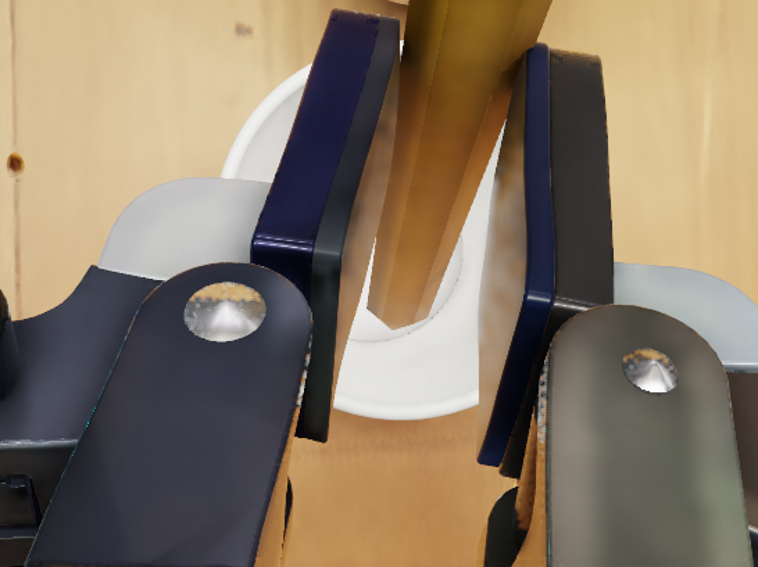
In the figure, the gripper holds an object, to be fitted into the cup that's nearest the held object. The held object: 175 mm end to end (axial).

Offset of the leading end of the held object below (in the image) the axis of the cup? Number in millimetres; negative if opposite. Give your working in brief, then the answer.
Leading end at (392, 329), cup at (405, 229)
Gap along the axis ≈ 20.4 mm
Pushed straight in, it lands at (384, 327)
Its miss has a component of 97.9 px toward the bottom of the picture
Scale that way ≈ 4.31 px/mm
Offset = 97.9 / 4.31 = 22.7 mm
Final answer: 22.7
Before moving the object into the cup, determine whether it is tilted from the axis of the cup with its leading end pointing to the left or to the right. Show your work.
Leading end at (392, 329)
50 mm back along its center line: (409, 267)
If it were straight, that would be at (422, 337)
The difference has a component of 11.8 px to the left
At about 5.97 px/mm, that's 11.8 / 5.97 = 2.0 mm
Its rear end leans asin(2.0 / 50) = 2° that way, so its leading end points to the right
Final answer: Right
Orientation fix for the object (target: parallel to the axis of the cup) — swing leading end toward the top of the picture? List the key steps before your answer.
Leading end at (392, 329)
50 mm back along its center line: (409, 267)
If it were straight, that would be at (422, 337)
The difference has a component of 70.3 px toward the top of the picture
At about 6.01 px/mm, that's 70.3 / 6.01 = 11.7 mm
Its rear end leans asin(11.7 / 50) = 14° that way, so its leading end points toward the bottom of the picture
Final answer: Yes
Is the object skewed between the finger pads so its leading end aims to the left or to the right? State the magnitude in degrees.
Left, 1°
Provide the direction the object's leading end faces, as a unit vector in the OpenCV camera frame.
[-0.02, 0.29, 0.96]
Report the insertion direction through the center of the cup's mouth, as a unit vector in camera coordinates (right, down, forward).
[-0.06, 0.06, 1.00]
